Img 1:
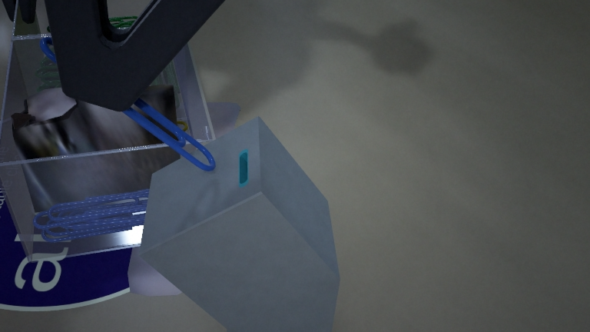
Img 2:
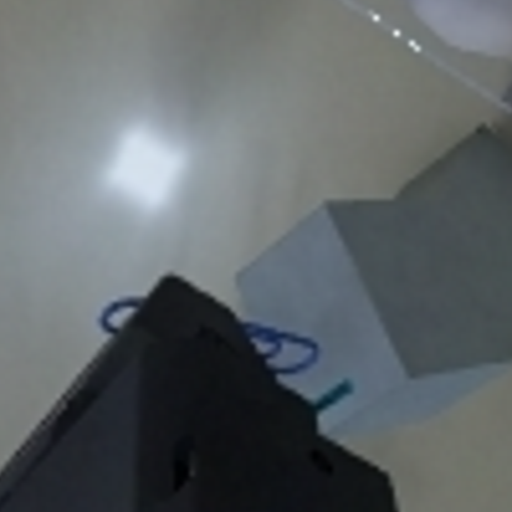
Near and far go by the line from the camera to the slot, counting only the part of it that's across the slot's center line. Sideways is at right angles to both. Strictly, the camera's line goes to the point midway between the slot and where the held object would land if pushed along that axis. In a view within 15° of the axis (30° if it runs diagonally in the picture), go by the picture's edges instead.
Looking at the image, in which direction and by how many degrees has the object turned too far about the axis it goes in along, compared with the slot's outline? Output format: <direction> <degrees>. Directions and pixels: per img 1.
counterclockwise 9
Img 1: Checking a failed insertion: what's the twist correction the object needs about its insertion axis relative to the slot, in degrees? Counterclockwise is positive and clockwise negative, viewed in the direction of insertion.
-9°
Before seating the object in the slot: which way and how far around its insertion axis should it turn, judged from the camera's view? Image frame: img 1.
clockwise 9°
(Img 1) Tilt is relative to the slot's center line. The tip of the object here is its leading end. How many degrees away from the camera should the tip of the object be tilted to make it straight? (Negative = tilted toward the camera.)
12°
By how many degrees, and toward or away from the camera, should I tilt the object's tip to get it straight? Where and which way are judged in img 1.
12 degrees, away from the camera.
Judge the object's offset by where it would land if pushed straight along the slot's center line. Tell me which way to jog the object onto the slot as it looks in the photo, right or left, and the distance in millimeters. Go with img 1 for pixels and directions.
Right, 5 millimeters
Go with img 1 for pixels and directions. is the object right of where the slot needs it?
no
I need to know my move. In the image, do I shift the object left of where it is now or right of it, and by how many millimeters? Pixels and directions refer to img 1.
Right of it, 5 mm
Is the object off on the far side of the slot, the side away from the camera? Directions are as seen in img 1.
Yes
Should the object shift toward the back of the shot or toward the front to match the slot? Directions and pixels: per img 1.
Toward the front
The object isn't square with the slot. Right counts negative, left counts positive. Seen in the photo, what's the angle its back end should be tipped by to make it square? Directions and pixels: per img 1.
-10°
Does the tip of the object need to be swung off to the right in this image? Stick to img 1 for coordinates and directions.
No.
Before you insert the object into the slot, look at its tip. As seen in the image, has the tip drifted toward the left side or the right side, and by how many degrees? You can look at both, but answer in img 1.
The right side, 10 degrees
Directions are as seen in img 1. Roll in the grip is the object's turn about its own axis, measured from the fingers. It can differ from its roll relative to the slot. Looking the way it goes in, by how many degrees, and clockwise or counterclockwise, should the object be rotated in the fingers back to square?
It should be rotated 6° counterclockwise back to square.
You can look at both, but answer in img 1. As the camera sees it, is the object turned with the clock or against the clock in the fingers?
with
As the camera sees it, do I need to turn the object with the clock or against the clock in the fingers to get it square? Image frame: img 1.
against
